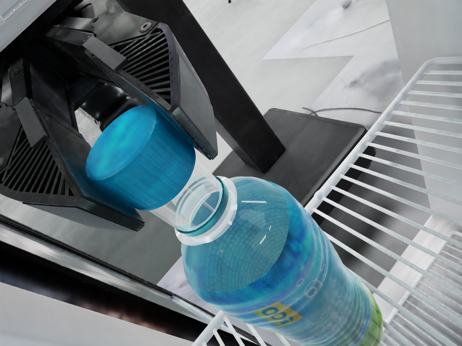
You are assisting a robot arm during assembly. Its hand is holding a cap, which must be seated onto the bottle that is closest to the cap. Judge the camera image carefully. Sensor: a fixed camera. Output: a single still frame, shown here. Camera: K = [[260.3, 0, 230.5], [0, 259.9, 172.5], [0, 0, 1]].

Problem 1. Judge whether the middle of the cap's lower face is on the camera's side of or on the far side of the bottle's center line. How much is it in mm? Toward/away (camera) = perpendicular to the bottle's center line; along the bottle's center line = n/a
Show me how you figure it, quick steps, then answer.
Leading end at (160, 172), bottle at (168, 179)
Gap along the axis ≈ 2.8 mm
Pushed straight on, it lands at (166, 176)
Its miss has a component of 4.3 px away from the camera
Scale that way ≈ 1.22 px/mm
Offset = 4.3 / 1.22 = 3.5 mm
Answer: Far side, 3.5 mm

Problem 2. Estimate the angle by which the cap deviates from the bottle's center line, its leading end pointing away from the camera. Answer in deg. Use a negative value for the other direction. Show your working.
Leading end at (160, 172)
20 mm back along its center line: (119, 139)
If it were straight, that would be at (117, 136)
The difference has a component of 2.8 px towards the camera
At about 0.81 px/mm, that's 2.8 / 0.81 = 3.5 mm
Its back end leans asin(3.5 / 20) = 10° that way, so its leading end points away from the camera
Answer: 10
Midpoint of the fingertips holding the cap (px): (156, 175)
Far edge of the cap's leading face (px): (143, 158)
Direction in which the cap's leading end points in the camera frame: [0.46, 0.52, 0.72]
